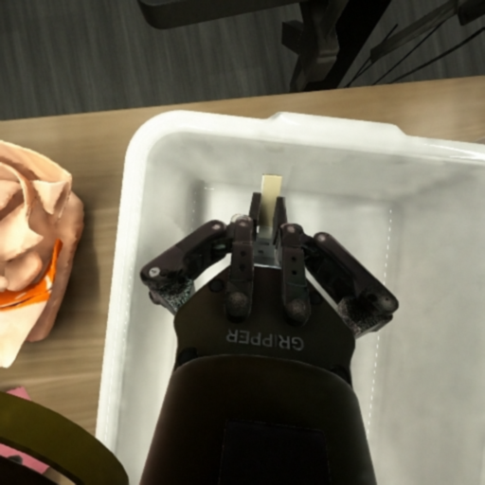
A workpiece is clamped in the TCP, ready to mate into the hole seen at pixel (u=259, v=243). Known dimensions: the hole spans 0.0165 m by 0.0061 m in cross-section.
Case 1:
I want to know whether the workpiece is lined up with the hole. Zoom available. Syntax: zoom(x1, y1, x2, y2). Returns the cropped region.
zoom(200, 170, 300, 270)
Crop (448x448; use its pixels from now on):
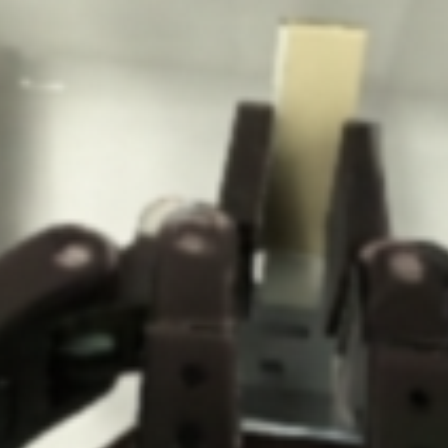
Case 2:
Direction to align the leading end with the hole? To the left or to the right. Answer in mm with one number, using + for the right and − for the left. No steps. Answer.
-3
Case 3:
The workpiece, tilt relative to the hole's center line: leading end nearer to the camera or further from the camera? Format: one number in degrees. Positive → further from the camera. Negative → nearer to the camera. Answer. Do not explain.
1.3
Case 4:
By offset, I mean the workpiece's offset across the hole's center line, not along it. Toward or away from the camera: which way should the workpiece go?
Toward the camera
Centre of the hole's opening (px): (267,329)
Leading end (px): (288,303)
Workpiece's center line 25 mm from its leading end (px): (302,188)
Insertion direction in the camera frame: [-0.09, 0.86, 0.49]
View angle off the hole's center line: 60.8 degrees
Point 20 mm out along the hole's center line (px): (281,239)
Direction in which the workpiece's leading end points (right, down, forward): [-0.05, 0.86, 0.51]
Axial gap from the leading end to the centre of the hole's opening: 4 mm
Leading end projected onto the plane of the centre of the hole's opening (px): (285,322)
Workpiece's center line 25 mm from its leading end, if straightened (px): (307,188)
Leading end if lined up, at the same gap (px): (270,309)
